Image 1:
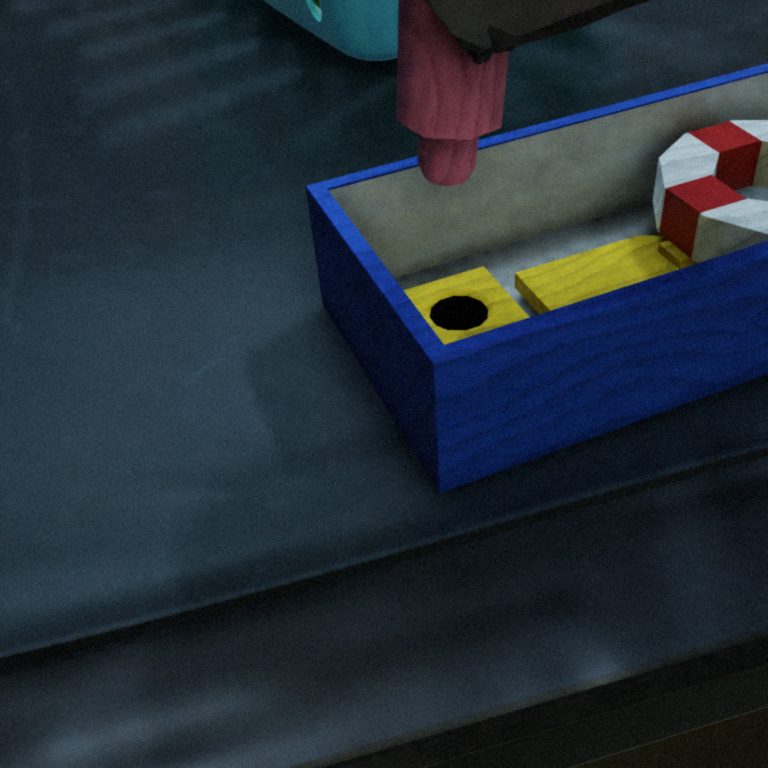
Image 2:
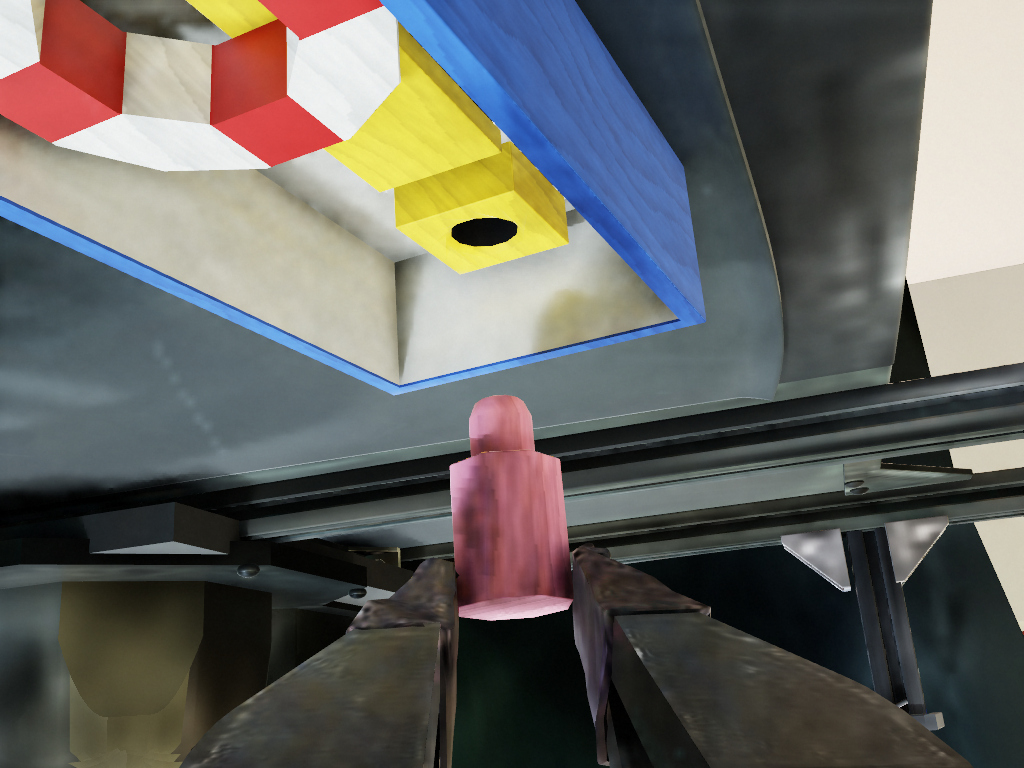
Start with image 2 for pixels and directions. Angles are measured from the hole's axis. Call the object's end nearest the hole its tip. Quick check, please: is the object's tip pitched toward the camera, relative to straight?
No
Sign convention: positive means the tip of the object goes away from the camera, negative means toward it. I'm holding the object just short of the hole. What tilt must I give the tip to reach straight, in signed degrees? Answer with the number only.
-5
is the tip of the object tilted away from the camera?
yes
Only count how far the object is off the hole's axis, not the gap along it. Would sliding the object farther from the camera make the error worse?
Yes
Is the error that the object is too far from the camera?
Yes
